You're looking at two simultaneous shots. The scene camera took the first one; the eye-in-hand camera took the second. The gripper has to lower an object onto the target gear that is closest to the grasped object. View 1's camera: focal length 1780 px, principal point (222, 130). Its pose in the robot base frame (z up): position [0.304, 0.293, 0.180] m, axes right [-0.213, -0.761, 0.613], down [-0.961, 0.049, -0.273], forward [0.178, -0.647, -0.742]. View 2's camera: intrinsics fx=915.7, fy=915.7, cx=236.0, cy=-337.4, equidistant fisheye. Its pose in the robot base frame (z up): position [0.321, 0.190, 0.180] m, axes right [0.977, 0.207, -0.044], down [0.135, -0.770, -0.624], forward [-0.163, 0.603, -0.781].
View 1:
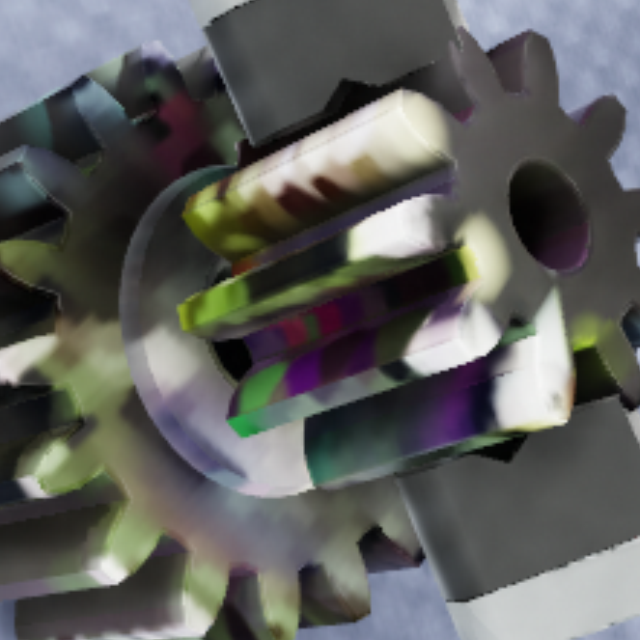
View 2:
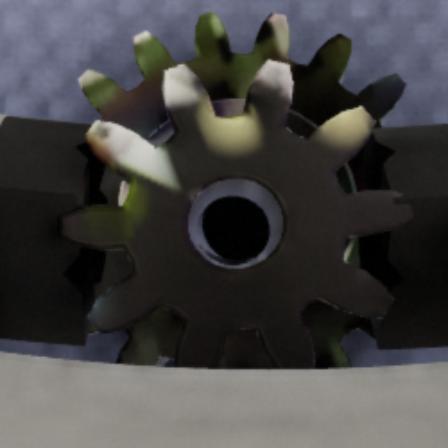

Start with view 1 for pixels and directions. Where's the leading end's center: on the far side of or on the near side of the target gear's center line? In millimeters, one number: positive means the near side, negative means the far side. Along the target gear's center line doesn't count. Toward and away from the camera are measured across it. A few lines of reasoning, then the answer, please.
Leading end at (321, 307), target gear at (272, 322)
Gap along the axis ≈ 3.2 mm
Pushed straight on, it lands at (295, 315)
Its miss has a component of 24.8 px to the far side
Scale that way ≈ 9.11 px/mm
Offset = 24.8 / 9.11 = 2.7 mm
Answer: -2.7
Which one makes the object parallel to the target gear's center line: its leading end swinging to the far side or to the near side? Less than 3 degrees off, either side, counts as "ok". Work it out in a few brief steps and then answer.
Leading end at (321, 307)
20 mm back along its center line: (499, 236)
If it were straight, that would be at (501, 252)
The difference has a component of 3.9 px to the far side
At about 9.07 px/mm, that's 3.9 / 9.07 = 0.4 mm
Its rear end leans asin(0.4 / 20) = 1° that way, so its leading end points to the near side
Answer: ok
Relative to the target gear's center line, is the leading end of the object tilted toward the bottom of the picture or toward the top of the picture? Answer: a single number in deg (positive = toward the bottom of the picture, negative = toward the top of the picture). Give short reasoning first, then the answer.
Leading end at (321, 307)
20 mm back along its center line: (499, 236)
If it were straight, that would be at (501, 252)
The difference has a component of 15.9 px toward the top of the picture
At about 13.82 px/mm, that's 15.9 / 13.82 = 1.2 mm
Its rear end leans asin(1.2 / 20) = 3° that way, so its leading end points toward the bottom of the picture
Answer: 3
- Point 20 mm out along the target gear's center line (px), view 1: (445, 269)
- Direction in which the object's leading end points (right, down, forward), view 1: [-0.61, 0.33, 0.72]
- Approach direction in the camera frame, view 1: [-0.61, 0.27, 0.74]
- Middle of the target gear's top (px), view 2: (236, 209)
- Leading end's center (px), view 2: (232, 230)
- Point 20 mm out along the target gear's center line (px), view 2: (227, 193)
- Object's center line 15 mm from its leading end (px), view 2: (234, 226)
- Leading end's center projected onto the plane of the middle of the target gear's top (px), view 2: (234, 232)
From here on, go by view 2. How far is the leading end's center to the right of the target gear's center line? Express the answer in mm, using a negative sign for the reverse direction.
-0.3
